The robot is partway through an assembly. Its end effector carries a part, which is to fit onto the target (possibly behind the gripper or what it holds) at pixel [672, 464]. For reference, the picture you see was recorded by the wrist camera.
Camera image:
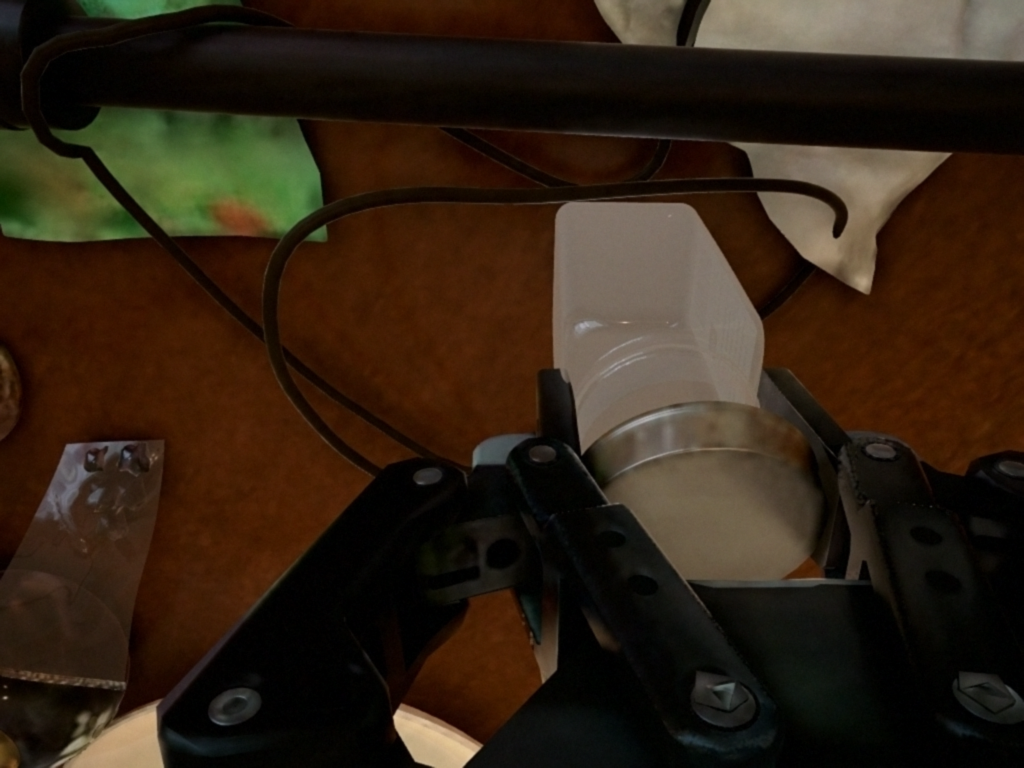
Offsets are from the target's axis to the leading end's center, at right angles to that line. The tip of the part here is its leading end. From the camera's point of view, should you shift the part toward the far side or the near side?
The near side

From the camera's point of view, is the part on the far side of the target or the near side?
The far side

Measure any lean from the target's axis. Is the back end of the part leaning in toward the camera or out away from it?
away

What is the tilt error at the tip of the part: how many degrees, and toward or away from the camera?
11° toward the camera

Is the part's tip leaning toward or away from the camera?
It's leaning toward the camera.

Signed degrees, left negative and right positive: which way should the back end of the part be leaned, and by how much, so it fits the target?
+4°

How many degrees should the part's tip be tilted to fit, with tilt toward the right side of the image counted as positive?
-4°

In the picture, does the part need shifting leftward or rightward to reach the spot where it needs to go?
It needs shifting leftward.

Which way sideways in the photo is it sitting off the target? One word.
right

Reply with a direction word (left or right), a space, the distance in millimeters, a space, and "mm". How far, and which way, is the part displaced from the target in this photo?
right 1.7 mm
